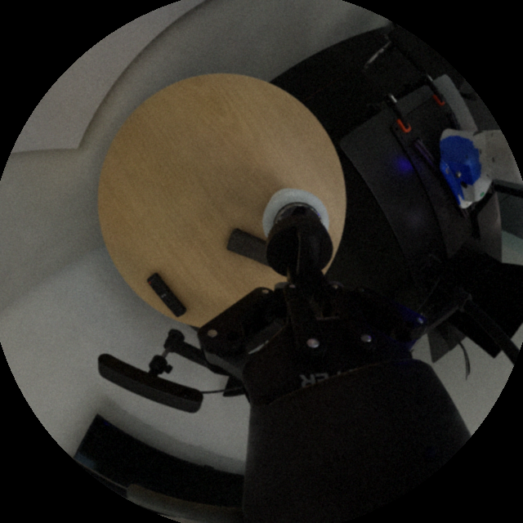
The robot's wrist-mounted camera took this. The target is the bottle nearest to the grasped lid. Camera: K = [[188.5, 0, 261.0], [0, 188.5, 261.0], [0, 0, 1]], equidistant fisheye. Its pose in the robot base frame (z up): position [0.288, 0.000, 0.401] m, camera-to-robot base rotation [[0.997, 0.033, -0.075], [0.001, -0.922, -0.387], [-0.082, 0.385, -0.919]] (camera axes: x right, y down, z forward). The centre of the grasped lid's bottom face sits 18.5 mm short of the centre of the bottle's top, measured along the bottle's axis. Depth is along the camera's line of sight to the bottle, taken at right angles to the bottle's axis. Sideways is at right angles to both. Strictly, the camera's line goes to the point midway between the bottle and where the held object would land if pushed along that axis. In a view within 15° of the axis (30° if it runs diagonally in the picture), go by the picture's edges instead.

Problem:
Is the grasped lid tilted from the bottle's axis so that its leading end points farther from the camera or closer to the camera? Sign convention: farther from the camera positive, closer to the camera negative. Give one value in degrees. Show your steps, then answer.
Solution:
If it were straight, the grasped lid would be seen about 18° from end-on
It's seen about 35° from end-on
Its tail end leans 35 - 18 = 17° farther from the camera, so its leading end points closer to the camera
So: -17

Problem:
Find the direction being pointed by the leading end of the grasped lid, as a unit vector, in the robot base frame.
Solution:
[-0.04, 0.30, -0.95]

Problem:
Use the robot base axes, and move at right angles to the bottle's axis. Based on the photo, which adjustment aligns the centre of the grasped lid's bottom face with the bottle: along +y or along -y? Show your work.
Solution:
Move right ≈ 7.1 mm, along [0.91, 0.42, 0.00]
Move farther from the camera ≈ -8.3 mm, along [0.42, -0.91, 0.00]
y: 7.1 × 0.42 + -8.3 × -0.91 = 10.5 mm
So: +y

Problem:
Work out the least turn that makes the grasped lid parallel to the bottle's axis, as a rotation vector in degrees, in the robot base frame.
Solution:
[-17, -2, 0]

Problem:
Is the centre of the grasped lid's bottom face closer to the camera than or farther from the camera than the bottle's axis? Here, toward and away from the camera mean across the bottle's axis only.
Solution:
Farther

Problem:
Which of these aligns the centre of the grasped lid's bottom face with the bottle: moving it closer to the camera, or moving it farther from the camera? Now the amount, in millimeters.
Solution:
Closer, 8.3 mm

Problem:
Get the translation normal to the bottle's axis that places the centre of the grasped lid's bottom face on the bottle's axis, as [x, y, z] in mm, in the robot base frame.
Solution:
[2.9, 10.5, 0.0]

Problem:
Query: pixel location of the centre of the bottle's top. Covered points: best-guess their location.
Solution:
[299, 229]

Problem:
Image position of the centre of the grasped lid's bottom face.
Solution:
[297, 242]

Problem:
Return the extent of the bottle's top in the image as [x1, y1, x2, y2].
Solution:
[274, 204, 323, 252]

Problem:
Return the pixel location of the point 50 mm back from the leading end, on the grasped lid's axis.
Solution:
[304, 274]

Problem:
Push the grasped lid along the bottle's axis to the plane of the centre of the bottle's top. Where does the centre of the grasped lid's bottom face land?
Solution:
[296, 237]
